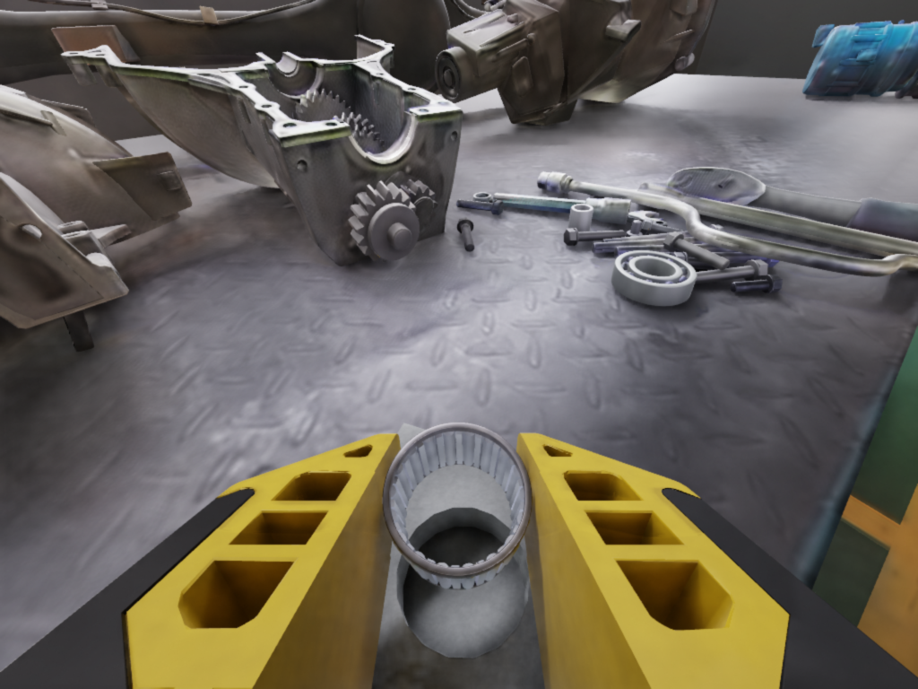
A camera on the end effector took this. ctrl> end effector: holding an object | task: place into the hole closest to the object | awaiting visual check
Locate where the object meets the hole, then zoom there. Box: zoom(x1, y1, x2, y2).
zoom(230, 309, 610, 689)
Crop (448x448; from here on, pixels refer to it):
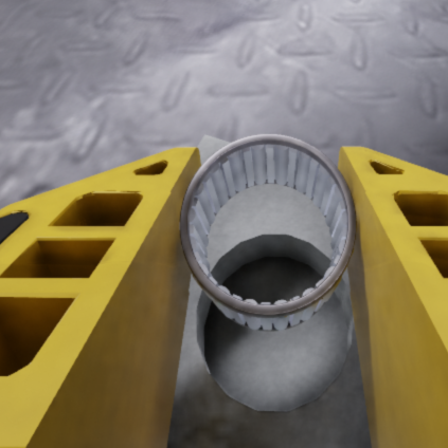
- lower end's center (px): [269, 246]
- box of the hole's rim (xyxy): [196, 234, 352, 411]
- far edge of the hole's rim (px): [268, 233]
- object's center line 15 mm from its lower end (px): [268, 225]
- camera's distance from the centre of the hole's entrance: 11.8 cm
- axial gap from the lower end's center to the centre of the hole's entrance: 16 mm
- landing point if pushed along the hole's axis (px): [271, 276]
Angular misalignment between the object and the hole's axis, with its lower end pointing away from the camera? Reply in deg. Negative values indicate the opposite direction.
10
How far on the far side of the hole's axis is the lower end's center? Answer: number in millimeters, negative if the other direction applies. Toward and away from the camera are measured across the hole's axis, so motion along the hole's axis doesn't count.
8
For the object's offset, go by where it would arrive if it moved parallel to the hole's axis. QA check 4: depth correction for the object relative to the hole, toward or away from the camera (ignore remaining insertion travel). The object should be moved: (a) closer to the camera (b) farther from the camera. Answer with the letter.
a
